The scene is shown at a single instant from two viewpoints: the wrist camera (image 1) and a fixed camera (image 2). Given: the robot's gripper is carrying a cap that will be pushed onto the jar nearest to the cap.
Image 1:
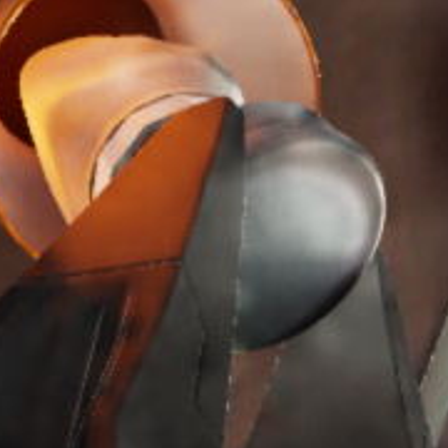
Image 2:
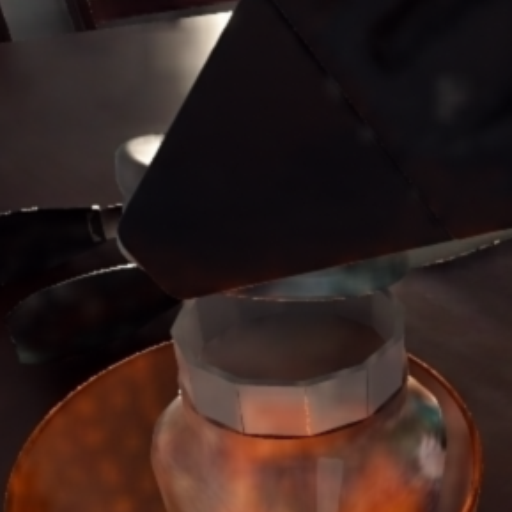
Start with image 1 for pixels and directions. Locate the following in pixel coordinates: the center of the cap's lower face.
(243, 213)
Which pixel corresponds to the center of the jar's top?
(200, 200)
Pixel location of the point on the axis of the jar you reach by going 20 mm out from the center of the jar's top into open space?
(249, 240)
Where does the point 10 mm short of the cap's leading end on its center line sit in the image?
(273, 244)
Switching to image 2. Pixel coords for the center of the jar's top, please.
(291, 317)
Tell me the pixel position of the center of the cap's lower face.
(269, 249)
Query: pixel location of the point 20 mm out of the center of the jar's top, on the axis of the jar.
(279, 193)
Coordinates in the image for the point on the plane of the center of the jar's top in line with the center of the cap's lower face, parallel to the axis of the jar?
(276, 309)
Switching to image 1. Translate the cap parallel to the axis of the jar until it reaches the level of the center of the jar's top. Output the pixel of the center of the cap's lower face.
(218, 195)
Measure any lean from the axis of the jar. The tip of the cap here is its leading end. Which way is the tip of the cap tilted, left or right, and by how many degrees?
Left, 3 degrees
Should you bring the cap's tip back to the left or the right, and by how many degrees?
The right, 3°
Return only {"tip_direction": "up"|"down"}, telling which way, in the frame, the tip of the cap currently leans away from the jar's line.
{"tip_direction": "up"}
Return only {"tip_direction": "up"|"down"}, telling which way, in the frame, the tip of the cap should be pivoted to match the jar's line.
{"tip_direction": "down"}
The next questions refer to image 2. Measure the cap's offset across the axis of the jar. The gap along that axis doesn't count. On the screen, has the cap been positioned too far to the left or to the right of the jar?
It has been positioned too far to the left.
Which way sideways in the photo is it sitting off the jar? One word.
left
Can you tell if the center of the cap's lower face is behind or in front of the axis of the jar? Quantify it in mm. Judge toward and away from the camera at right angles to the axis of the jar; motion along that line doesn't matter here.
behind, 2.9 mm
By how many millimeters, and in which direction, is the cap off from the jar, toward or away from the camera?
2.9 mm away from the camera
